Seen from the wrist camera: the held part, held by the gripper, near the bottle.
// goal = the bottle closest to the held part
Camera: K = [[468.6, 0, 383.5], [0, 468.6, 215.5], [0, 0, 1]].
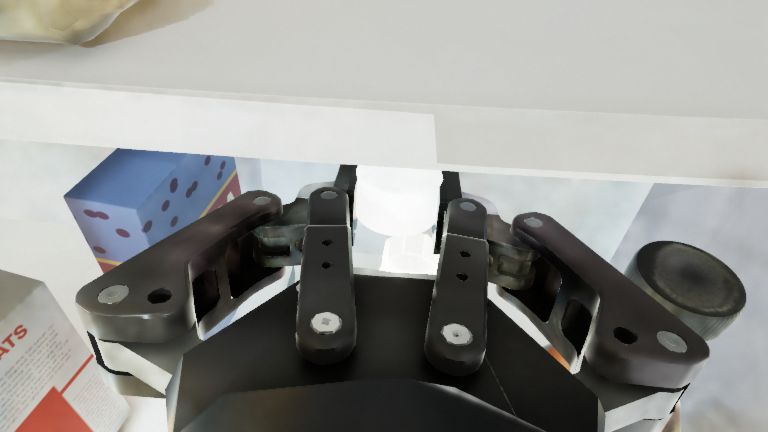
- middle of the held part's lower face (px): (395, 210)
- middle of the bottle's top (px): (412, 252)
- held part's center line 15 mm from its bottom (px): (399, 175)
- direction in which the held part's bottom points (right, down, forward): [-0.07, 0.81, 0.59]
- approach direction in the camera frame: [-0.06, 0.74, 0.67]
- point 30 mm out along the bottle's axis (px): (421, 194)
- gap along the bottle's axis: 24 mm
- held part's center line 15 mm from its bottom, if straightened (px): (399, 177)
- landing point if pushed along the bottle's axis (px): (391, 255)
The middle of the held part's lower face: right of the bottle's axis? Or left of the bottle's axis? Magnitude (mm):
left, 8 mm
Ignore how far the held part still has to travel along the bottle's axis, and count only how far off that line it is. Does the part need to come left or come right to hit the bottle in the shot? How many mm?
Right, 8 mm
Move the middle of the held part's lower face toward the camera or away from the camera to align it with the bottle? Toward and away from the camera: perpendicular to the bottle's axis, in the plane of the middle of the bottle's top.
away
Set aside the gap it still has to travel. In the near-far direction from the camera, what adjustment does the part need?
Move it farther from the camera.
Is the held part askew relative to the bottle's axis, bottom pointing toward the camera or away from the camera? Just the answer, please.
toward
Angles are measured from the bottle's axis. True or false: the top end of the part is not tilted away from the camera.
False
